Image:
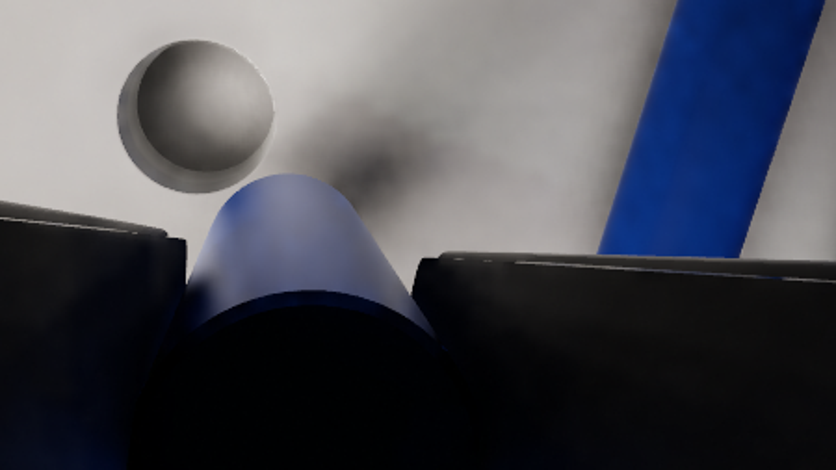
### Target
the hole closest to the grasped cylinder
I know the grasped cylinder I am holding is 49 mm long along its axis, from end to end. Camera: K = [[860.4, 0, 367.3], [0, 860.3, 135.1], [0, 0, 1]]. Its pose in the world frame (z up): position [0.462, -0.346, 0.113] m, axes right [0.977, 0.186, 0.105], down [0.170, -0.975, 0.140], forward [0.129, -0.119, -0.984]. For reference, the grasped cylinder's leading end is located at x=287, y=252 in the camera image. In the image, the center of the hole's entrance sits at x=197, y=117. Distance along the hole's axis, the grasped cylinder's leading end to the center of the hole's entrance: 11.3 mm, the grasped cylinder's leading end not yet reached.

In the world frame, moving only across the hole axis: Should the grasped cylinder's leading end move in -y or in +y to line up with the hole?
+y
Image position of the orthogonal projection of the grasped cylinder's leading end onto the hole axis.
x=186, y=131
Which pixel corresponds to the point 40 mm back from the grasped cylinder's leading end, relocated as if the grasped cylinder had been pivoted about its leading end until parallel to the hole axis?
x=297, y=456
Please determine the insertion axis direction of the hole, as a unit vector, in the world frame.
[0.00, 0.00, -1.00]
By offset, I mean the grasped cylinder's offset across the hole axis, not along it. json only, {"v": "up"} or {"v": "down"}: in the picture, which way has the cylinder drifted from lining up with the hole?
{"v": "down"}
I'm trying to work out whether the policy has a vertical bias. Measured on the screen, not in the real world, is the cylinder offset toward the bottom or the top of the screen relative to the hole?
Bottom
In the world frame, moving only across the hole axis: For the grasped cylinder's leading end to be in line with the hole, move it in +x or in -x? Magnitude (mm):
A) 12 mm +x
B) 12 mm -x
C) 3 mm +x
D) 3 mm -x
B
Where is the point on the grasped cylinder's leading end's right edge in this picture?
x=366, y=249
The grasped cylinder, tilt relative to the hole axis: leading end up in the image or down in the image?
down
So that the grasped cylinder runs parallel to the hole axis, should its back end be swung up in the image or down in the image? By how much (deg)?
down, 5°
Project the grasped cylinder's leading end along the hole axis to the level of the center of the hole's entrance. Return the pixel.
x=286, y=224
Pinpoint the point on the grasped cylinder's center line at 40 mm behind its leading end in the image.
x=300, y=398
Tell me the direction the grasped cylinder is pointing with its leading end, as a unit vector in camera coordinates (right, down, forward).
[-0.11, -0.06, 0.99]
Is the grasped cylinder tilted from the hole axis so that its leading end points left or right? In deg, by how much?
0°
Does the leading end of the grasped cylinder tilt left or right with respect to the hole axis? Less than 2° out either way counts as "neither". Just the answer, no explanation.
neither
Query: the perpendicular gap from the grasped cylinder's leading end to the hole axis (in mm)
15 mm
